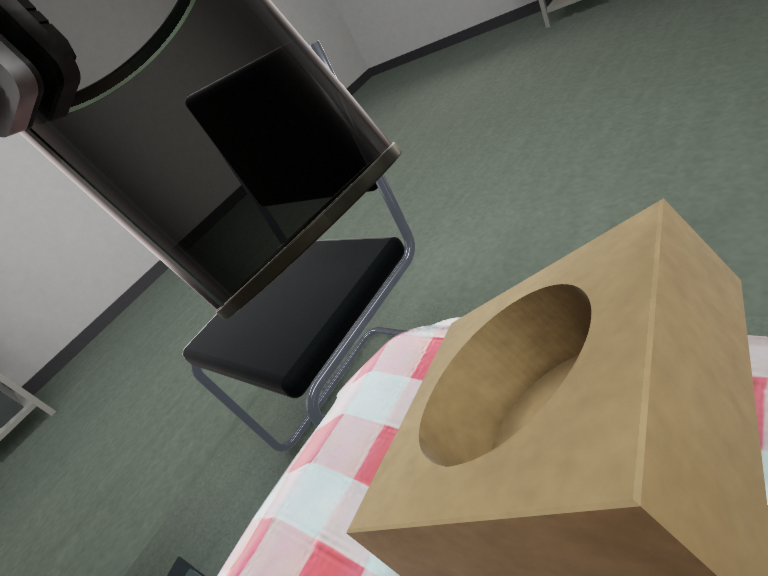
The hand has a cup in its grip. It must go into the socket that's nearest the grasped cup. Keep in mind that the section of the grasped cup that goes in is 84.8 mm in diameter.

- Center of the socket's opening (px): (495, 368)
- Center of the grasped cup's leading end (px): (313, 234)
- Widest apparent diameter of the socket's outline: 229 px
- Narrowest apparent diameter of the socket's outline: 100 px
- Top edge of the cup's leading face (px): (399, 152)
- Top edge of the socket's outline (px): (571, 284)
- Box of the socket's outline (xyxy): [418, 284, 591, 466]
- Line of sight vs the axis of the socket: 66°
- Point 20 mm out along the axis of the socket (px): (458, 334)
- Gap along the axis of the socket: 85.2 mm
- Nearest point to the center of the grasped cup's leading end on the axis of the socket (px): (329, 216)
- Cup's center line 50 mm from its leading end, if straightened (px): (201, 134)
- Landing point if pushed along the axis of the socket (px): (483, 387)
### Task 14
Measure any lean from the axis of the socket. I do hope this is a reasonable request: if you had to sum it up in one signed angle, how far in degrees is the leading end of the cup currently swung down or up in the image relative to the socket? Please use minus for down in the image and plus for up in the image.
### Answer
-4°
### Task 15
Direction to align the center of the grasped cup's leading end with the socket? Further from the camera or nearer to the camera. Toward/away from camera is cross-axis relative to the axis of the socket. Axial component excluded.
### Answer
Further
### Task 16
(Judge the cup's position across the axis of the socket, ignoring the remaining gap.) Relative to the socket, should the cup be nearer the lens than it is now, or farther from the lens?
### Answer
Farther
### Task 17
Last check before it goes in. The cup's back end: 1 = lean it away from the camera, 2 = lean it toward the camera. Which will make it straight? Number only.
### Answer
1
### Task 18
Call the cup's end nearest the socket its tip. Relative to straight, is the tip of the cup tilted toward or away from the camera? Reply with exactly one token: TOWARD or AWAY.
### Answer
AWAY
